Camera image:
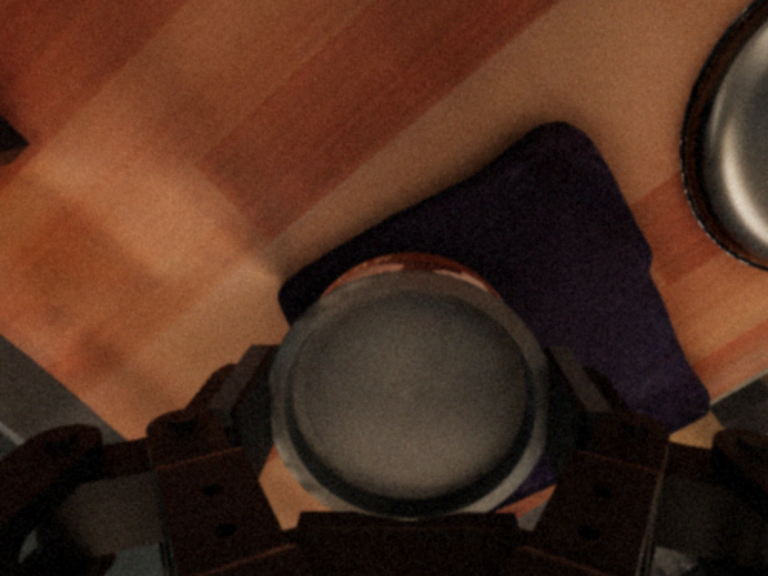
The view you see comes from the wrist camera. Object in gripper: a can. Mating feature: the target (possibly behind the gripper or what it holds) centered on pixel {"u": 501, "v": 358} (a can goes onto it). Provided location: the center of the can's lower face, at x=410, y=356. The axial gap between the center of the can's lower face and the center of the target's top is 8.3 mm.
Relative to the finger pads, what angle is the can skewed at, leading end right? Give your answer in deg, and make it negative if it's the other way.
+1
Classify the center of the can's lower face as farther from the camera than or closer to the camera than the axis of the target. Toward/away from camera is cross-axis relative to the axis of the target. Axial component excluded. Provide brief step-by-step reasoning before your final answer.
Leading end at x=410, y=356, target at x=501, y=358
Gap along the axis ≈ 8.3 mm
Pushed straight on, it lands at x=410, y=341
Its miss has a component of 28.6 px closer to the camera
Scale that way ≈ 2.89 px/mm
Offset = 28.6 / 2.89 = 9.9 mm
Final answer: Closer
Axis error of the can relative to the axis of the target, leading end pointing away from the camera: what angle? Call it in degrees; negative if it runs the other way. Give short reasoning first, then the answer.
Leading end at x=410, y=356
30 mm back along its center line: x=409, y=407
If it were straight, that would be at x=411, y=424
The difference has a component of 15.4 px closer to the camera
At about 3.5 px/mm, that's 15.4 / 3.5 = 4.4 mm
Its tail end leans asin(4.4 / 30) = 8° that way, so its leading end points farther from the camera
Final answer: +8
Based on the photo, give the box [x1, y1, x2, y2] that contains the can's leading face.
[303, 251, 518, 452]
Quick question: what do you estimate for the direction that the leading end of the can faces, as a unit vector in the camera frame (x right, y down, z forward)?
[0.00, -0.25, 0.97]
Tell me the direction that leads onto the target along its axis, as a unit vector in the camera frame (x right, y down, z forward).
[-0.01, -0.39, 0.92]
